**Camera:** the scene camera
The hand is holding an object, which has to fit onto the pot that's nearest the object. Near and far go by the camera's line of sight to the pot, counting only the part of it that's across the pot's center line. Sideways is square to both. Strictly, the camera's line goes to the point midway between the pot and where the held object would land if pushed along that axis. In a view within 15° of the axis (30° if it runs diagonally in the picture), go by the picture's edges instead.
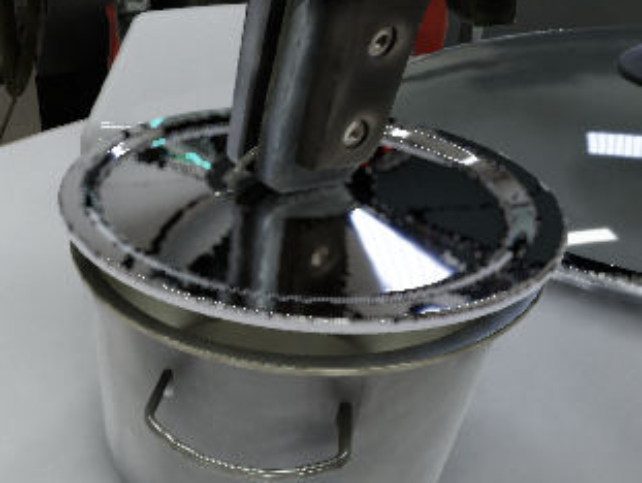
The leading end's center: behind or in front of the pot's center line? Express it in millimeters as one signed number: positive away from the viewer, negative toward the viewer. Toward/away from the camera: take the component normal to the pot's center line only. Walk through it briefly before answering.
Leading end at x=284, y=195, pot at x=284, y=217
Gap along the axis ≈ 5.8 mm
Pushed straight on, it lands at x=282, y=218
Its miss has a component of 0.9 px toward the viewer
Scale that way ≈ 2.33 px/mm
Offset = 0.9 / 2.33 = 0.4 mm
So: -0.4

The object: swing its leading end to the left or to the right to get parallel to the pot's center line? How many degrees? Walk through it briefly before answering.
Leading end at x=284, y=195
10 mm back along its center line: x=291, y=152
If it were straight, that would be at x=289, y=154
The difference has a component of 1.8 px to the right
At about 5.05 px/mm, that's 1.8 / 5.05 = 0.4 mm
Its top leans asin(0.4 / 10) = 2° that way, so its leading end points to the left
So: 2 degrees right

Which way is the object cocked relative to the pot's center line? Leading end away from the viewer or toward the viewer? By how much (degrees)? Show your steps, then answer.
If it were straight, the object would be seen about 60° from end-on
It's seen about 64° from end-on
Its top leans 64 - 60 = 4° away from the viewer, so its leading end points toward the viewer
So: 4 degrees toward
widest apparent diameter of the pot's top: 482 px
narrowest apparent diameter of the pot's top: 243 px
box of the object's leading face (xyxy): [58, 115, 562, 335]
